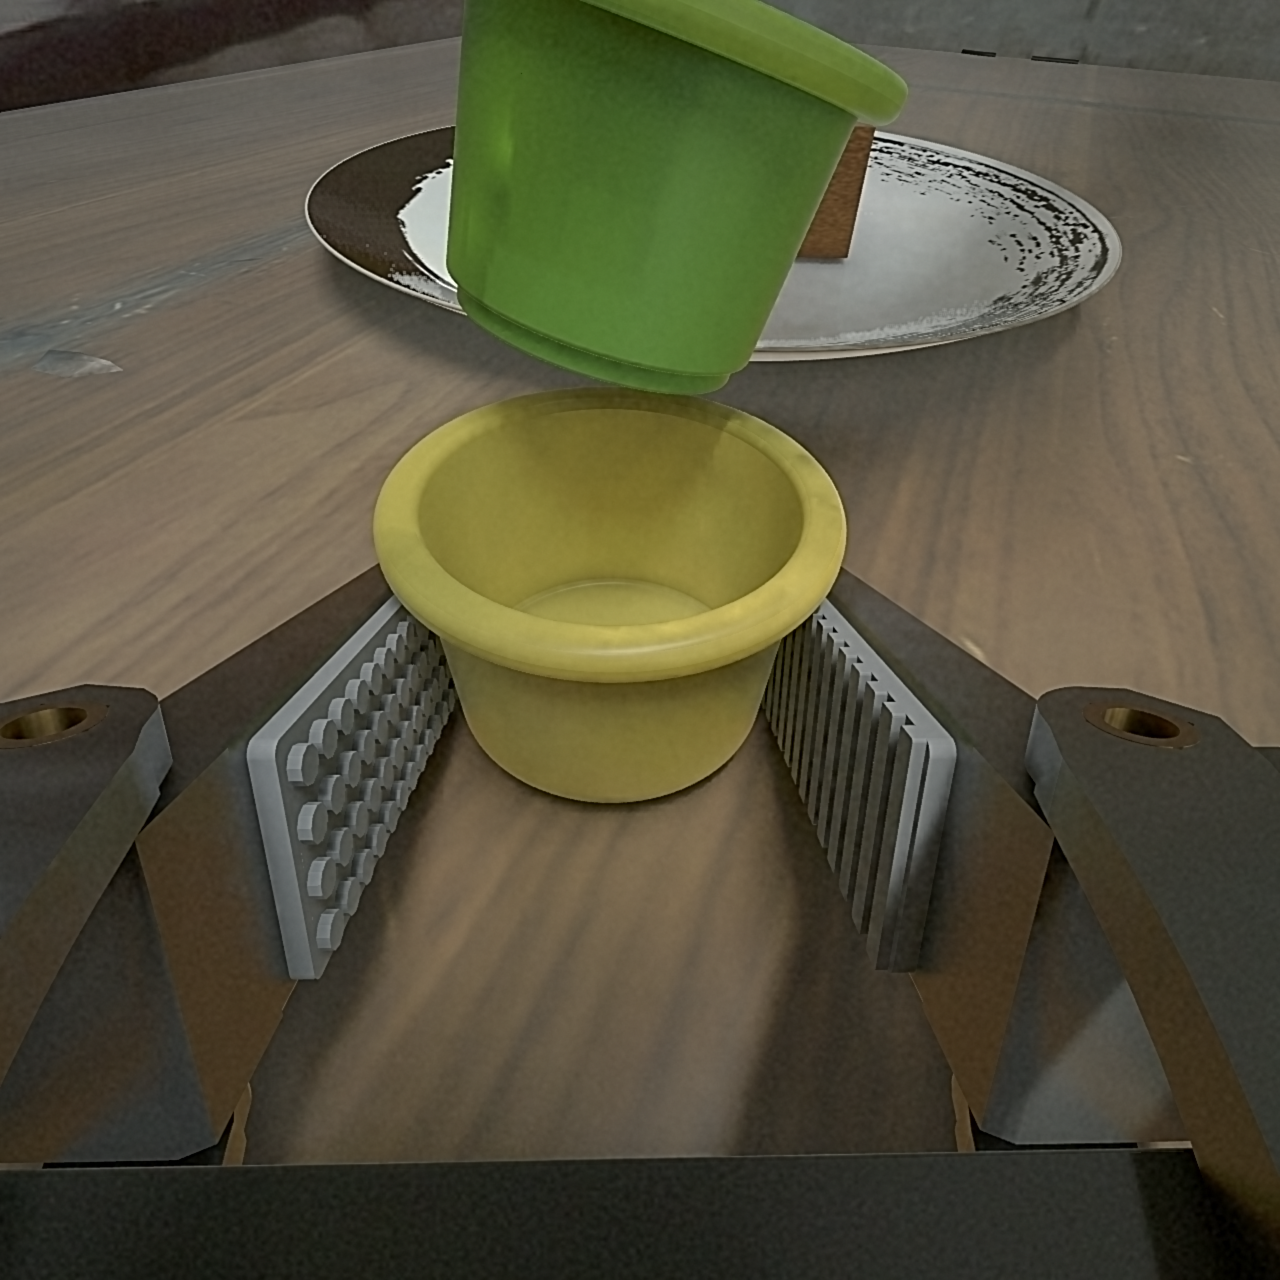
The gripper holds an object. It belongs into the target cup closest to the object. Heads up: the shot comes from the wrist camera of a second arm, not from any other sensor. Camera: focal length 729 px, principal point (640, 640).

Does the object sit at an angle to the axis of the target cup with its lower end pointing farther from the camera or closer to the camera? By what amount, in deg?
7° closer
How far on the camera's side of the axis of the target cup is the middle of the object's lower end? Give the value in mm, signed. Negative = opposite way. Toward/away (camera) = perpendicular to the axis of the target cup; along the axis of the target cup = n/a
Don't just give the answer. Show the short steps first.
Lower end at (597, 333), target cup at (613, 488)
Gap along the axis ≈ 8.8 mm
Pushed straight in, it lands at (598, 397)
Its miss has a component of 90.4 px farther from the camera
Scale that way ≈ 4.0 px/mm
Offset = 90.4 / 4.0 = 22.6 mm
Answer: -22.6
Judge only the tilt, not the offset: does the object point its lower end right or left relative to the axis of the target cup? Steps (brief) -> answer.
Lower end at (597, 333)
30 mm back along its center line: (669, 51)
If it were straight, that would be at (594, 37)
The difference has a component of 76.6 px right
At about 9.6 px/mm, that's 76.6 / 9.6 = 8.0 mm
Its tail end leans asin(8.0 / 30) = 15° that way, so its lower end points left
Answer: Left
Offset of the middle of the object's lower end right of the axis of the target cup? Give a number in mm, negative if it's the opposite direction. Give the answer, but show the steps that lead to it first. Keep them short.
Lower end at (597, 333), target cup at (613, 488)
Gap along the axis ≈ 8.8 mm
Pushed straight in, it lands at (598, 397)
Its miss has a component of 14.6 px left
Scale that way ≈ 7.79 px/mm
Offset = 14.6 / 7.79 = 1.9 mm
Answer: -1.9
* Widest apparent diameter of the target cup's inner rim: 392 px
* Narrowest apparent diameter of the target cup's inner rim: 223 px
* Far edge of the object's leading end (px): (594, 297)
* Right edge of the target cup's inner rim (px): (805, 489)
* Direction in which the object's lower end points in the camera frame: [-0.29, 0.76, 0.58]
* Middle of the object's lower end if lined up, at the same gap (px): (613, 419)
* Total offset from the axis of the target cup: 22.7 mm
